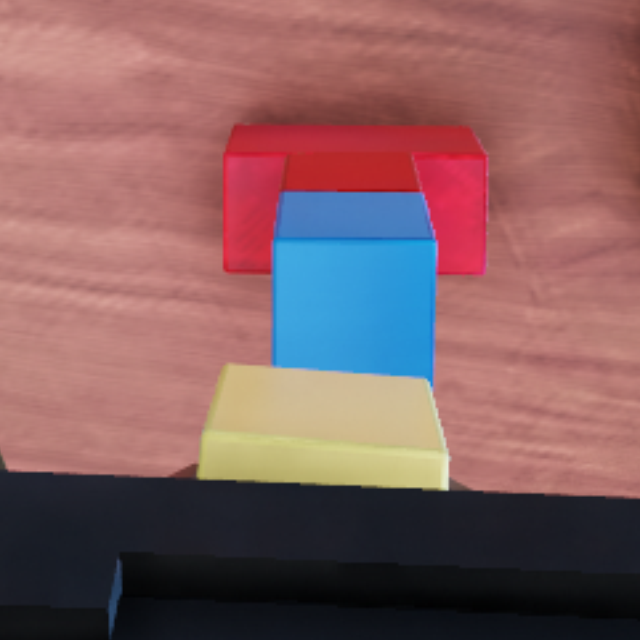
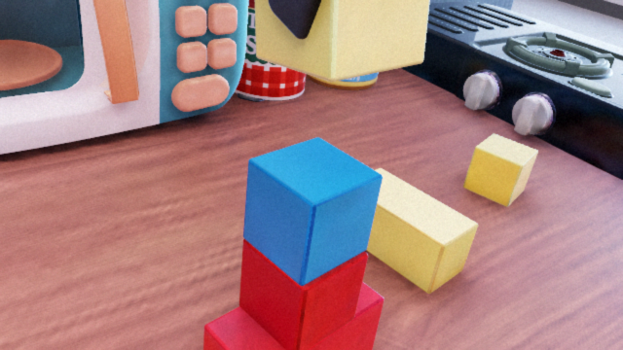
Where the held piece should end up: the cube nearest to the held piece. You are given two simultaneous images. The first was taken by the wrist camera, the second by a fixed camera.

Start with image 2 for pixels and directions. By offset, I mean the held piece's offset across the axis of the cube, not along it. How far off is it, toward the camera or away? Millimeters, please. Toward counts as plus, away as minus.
+10 mm

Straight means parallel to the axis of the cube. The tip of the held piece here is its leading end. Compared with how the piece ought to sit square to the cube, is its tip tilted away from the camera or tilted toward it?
Toward it

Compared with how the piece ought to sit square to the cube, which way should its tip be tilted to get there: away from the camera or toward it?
Away from the camera

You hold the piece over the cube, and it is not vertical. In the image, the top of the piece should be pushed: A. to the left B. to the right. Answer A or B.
B

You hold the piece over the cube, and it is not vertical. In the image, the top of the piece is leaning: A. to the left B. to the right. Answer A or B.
A

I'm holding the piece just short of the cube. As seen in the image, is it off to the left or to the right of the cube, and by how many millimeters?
To the right, 2 mm

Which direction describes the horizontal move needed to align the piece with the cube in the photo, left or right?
Left

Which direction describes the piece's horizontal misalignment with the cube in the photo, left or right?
Right
